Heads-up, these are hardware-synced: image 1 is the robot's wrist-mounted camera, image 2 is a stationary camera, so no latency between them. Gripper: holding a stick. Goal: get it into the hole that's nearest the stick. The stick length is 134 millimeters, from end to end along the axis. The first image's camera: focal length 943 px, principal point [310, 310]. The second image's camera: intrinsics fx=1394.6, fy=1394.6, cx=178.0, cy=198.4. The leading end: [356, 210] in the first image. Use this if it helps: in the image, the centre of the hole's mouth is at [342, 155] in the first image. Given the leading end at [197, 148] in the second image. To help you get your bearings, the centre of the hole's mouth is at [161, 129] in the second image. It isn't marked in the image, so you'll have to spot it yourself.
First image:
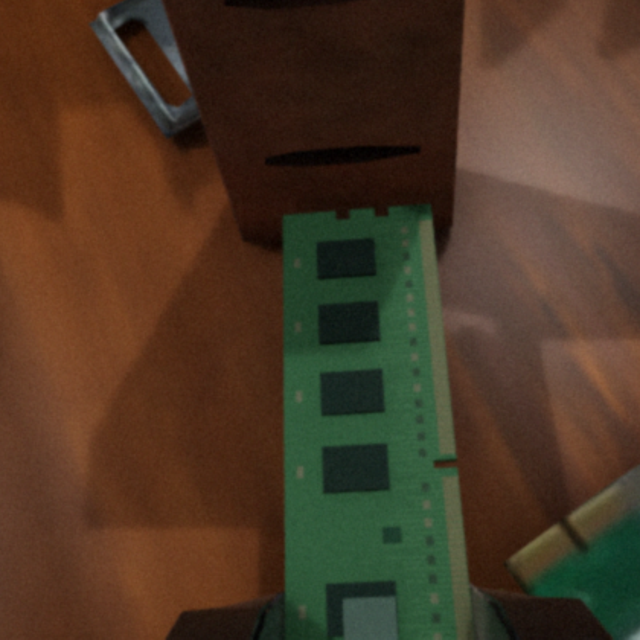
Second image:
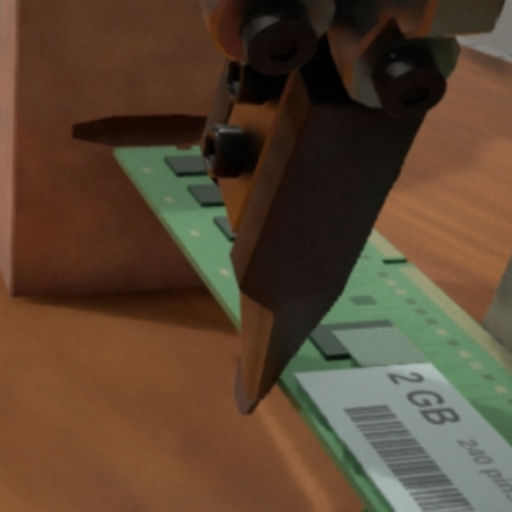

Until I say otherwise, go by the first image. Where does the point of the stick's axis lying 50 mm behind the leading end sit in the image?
[365, 442]

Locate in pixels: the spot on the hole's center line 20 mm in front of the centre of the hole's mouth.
[345, 237]

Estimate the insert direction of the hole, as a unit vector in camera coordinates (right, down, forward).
[-0.02, -0.90, 0.44]

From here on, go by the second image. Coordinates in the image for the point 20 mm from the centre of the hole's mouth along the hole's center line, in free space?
[190, 170]

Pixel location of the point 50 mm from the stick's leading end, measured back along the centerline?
[292, 256]

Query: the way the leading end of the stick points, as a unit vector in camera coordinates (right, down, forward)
[-0.25, -0.34, 0.91]

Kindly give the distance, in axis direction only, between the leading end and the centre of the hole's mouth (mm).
15.1 mm

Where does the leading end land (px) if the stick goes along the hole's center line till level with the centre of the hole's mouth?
[175, 119]

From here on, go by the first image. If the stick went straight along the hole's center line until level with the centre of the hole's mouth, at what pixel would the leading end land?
[353, 149]

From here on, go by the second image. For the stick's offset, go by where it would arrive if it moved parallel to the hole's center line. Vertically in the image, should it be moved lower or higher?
Lower

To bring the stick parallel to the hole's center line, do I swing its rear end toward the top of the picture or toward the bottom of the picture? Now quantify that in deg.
Down, 3°

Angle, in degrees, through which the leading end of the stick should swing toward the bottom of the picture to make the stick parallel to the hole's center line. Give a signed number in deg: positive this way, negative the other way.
-3
